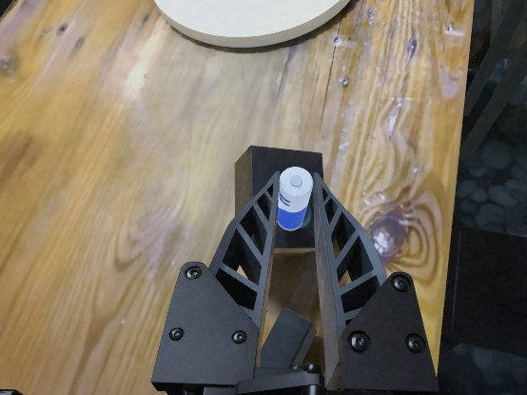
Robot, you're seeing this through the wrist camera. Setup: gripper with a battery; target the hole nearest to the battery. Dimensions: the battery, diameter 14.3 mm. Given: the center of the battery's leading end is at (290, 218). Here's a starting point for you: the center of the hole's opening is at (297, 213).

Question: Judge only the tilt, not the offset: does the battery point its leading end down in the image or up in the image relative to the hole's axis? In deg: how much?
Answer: down, 15.7°
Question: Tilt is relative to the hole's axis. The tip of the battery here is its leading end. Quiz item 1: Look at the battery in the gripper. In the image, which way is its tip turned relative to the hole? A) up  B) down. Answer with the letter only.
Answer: B
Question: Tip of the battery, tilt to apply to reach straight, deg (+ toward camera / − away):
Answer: 14.6°
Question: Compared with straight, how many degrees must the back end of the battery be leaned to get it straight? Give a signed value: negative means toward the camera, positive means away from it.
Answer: +14.6°
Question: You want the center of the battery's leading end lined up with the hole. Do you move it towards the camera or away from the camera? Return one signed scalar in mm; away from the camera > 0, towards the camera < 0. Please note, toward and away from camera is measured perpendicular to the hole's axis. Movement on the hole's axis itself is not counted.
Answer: 8.1
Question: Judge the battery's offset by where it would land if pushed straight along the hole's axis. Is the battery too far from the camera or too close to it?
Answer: Too close to the camera, by 8.1 mm.
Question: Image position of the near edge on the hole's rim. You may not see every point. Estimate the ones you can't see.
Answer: (285, 218)
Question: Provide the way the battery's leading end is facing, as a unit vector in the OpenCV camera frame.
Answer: [-0.08, 0.36, 0.93]
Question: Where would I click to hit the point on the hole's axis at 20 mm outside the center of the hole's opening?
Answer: (312, 206)
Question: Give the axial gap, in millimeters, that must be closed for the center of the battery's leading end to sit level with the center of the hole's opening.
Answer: 6.3 mm
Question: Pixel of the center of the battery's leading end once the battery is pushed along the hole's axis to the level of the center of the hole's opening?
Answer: (285, 220)
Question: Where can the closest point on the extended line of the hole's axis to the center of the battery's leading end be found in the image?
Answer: (301, 211)
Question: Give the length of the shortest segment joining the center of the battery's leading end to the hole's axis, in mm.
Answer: 8.1 mm
